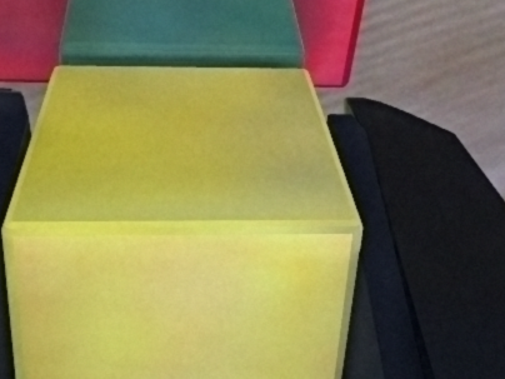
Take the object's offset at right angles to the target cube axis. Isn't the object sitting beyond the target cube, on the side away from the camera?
No
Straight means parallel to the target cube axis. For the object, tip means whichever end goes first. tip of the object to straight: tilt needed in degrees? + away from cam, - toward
-11°
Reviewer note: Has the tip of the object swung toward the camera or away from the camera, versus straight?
The tip has swung 11° away from the camera.
